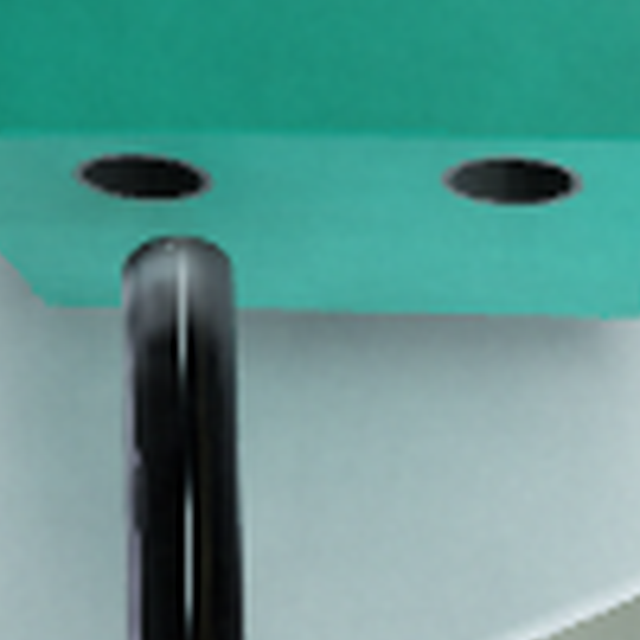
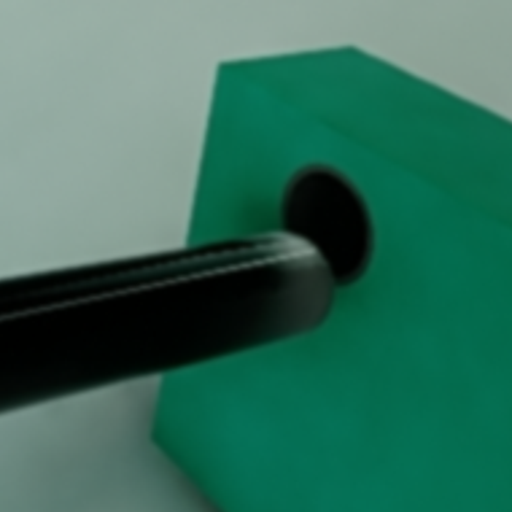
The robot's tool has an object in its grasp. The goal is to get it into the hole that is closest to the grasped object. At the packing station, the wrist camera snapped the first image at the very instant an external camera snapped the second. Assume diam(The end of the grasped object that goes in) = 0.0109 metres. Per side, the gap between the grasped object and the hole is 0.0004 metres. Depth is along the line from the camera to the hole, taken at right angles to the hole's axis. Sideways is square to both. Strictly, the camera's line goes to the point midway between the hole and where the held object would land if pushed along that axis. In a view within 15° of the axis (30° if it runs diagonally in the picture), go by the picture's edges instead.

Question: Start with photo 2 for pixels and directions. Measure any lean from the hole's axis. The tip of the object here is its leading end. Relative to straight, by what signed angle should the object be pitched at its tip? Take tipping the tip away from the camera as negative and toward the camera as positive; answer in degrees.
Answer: +10.5°

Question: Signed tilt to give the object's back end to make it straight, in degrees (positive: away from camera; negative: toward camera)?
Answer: +10.5°

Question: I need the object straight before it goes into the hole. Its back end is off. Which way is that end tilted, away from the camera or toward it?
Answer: Toward the camera.

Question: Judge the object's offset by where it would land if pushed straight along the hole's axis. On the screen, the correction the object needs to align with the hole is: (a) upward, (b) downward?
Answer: (a) upward

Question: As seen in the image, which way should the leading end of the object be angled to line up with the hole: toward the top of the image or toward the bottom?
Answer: top

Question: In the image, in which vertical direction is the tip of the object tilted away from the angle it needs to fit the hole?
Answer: Down

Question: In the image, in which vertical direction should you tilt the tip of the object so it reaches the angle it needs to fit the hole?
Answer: Up
